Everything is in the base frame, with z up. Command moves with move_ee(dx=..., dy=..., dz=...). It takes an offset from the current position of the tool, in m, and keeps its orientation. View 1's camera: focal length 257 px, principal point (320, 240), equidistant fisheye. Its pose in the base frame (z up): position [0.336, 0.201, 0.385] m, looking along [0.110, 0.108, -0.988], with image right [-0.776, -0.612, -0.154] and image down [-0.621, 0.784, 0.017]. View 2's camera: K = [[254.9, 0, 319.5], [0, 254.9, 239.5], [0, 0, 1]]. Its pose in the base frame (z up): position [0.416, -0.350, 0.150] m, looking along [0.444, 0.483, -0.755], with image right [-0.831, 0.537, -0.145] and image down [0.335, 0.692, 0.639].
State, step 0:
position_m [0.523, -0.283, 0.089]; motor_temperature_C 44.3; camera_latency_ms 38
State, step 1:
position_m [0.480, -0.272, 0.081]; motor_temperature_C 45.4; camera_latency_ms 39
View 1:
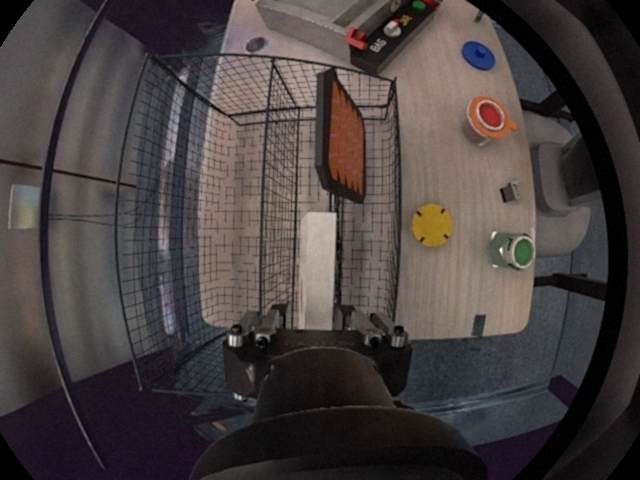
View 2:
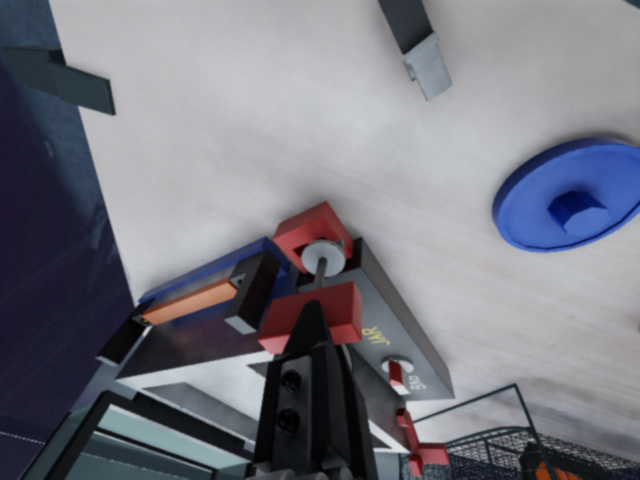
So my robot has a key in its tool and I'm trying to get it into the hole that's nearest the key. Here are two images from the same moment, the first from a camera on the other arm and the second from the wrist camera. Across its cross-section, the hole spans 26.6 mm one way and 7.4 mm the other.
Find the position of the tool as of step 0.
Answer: [0.523, -0.283, 0.089]
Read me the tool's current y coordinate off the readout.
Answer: -0.272 m
